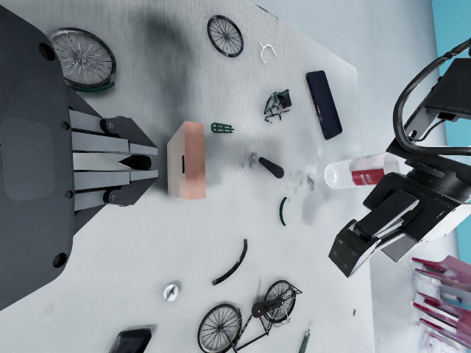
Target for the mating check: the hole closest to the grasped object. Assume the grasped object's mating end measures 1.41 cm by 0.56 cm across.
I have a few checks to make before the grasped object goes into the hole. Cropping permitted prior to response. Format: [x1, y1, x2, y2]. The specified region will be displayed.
[90, 130, 200, 240]
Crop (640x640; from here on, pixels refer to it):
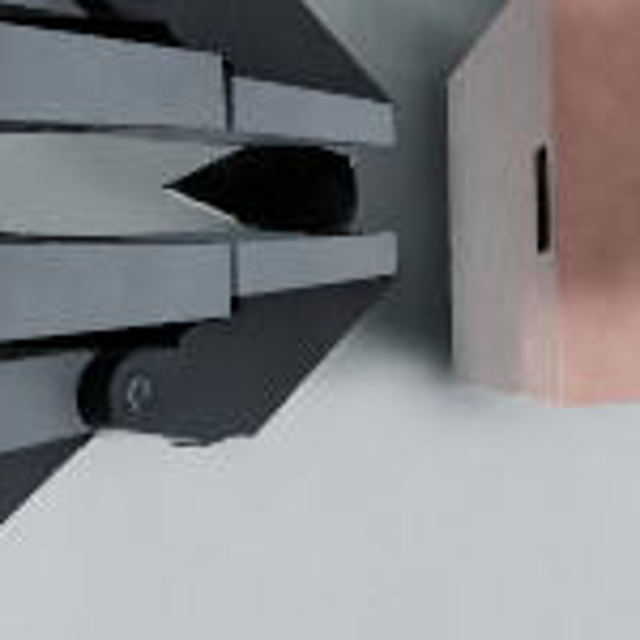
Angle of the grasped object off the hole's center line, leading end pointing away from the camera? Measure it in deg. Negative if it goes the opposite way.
-14
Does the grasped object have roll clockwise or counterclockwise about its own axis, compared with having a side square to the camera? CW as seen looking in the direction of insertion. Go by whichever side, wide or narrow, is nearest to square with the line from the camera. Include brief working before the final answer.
Across its leading end, its midline runs from [357, 225] to [361, 160]
Square to the camera, that would run from [359, 226] to [359, 159]
So it's rolled about 15° counterclockwise
=> counterclockwise
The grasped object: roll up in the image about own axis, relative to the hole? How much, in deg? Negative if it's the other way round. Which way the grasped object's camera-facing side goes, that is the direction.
8
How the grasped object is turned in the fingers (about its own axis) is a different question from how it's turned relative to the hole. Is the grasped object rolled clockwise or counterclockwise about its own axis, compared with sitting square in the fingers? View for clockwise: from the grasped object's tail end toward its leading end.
counterclockwise
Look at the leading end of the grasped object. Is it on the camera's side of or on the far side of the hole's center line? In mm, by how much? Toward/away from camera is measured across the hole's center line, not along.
Can't tell exactly from this view: probably between 0.0 mm and 13.0 mm to the far side. I'd look again from closer, or from another side.
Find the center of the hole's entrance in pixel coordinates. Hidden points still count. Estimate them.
[542, 199]
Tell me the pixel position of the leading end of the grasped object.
[359, 193]
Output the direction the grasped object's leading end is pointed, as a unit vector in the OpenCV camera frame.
[0.96, 0.01, 0.27]
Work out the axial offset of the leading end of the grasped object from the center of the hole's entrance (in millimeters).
26.5
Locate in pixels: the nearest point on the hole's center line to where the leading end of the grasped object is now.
[361, 195]
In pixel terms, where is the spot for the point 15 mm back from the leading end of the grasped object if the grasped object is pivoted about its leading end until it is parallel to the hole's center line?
[244, 190]
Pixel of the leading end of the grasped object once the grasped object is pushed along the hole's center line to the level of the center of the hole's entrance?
[537, 197]
